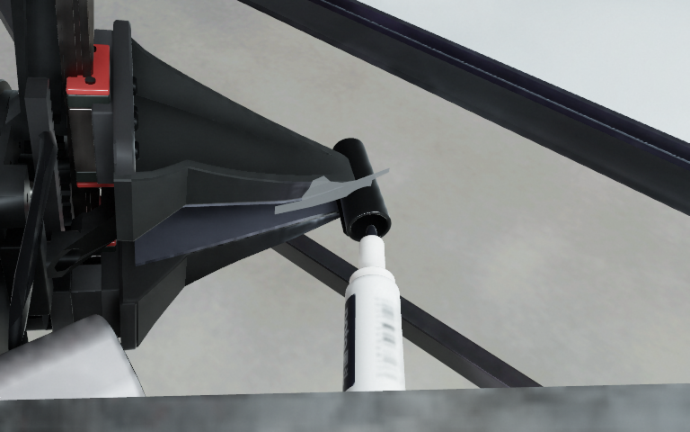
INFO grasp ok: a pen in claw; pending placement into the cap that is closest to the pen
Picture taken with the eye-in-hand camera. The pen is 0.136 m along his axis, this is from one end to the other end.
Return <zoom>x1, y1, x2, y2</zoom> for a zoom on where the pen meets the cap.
<zoom>310, 160, 460, 310</zoom>
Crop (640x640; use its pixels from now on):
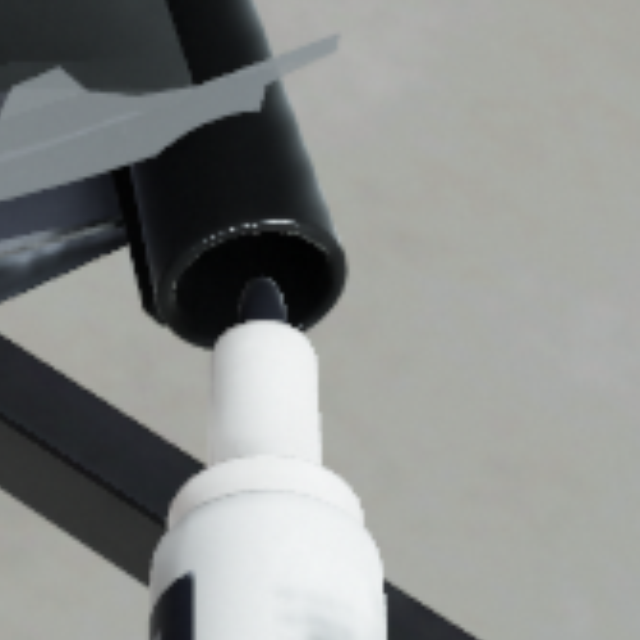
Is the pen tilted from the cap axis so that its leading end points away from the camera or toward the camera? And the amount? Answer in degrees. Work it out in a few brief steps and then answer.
If it were straight, the pen would be seen about 50° from end-on
It's seen about 43° from end-on
Its back end leans 50 - 43 = 7° toward the camera, so its leading end points away from the camera
=> Away, 7 degrees
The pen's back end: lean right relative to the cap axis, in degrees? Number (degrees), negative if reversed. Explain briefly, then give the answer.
Leading end at (261, 281)
20 mm back along its center line: (264, 490)
If it were straight, that would be at (323, 504)
The difference has a component of 52.2 px left
At about 15.08 px/mm, that's 52.2 / 15.08 = 3.5 mm
Its back end leans asin(3.5 / 20) = 10° that way, so its leading end points right
=> -10
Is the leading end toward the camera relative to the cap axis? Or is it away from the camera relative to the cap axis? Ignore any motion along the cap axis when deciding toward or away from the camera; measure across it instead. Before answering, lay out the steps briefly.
Leading end at (261, 281), cap at (253, 290)
Gap along the axis ≈ 3.1 mm
Pushed straight in, it lands at (252, 249)
Its miss has a component of 39.0 px toward the camera
Scale that way ≈ 8.98 px/mm
Offset = 39.0 / 8.98 = 4.3 mm
=> Toward
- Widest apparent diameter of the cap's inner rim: 160 px
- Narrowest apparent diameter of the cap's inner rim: 103 px
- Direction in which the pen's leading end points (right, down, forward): [0.02, -0.67, 0.74]
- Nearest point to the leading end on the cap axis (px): (262, 321)
